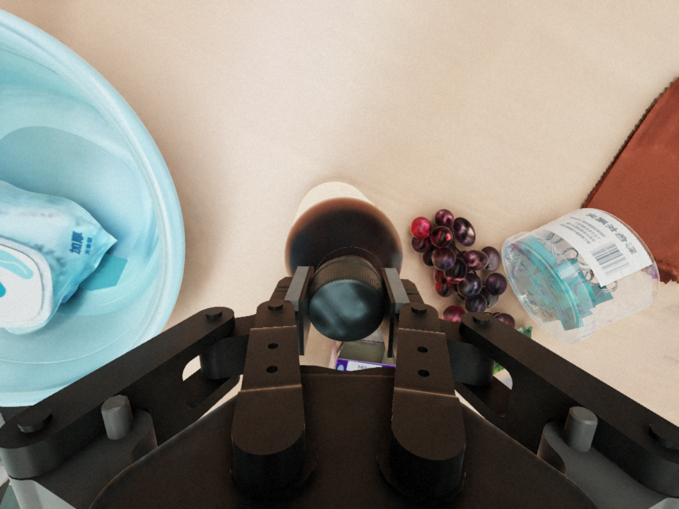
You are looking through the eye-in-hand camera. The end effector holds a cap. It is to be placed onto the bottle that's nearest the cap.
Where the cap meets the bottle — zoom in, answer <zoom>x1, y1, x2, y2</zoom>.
<zoom>270, 220, 410, 360</zoom>
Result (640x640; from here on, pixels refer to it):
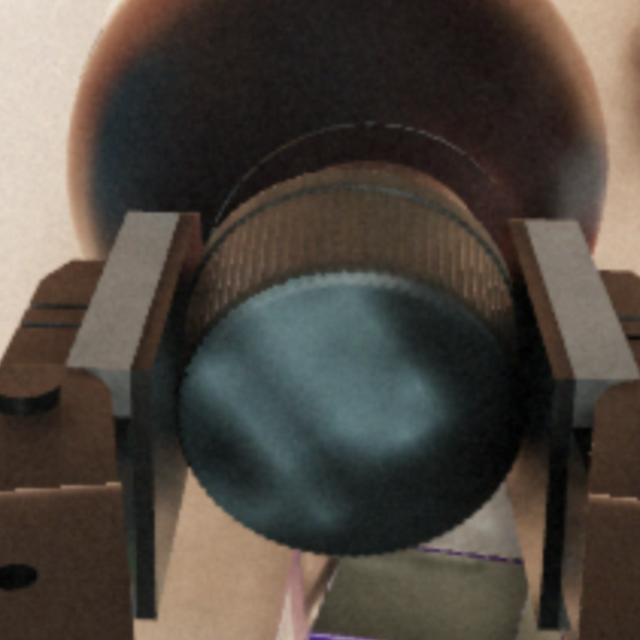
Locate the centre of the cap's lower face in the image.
(350, 315)
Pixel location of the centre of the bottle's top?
(365, 280)
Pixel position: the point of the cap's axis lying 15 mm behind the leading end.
(349, 407)
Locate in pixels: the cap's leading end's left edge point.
(191, 342)
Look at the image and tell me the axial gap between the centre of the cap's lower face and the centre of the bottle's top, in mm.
9 mm
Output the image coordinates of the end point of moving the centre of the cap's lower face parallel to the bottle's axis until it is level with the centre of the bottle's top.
(343, 280)
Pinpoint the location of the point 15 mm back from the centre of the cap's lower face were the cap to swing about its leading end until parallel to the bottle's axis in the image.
(365, 383)
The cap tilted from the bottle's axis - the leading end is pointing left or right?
right
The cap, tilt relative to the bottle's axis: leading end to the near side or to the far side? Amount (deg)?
near side, 8°
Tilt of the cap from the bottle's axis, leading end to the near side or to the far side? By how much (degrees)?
near side, 8°
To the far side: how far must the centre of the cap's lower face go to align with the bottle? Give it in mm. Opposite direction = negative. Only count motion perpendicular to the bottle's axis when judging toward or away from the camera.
1
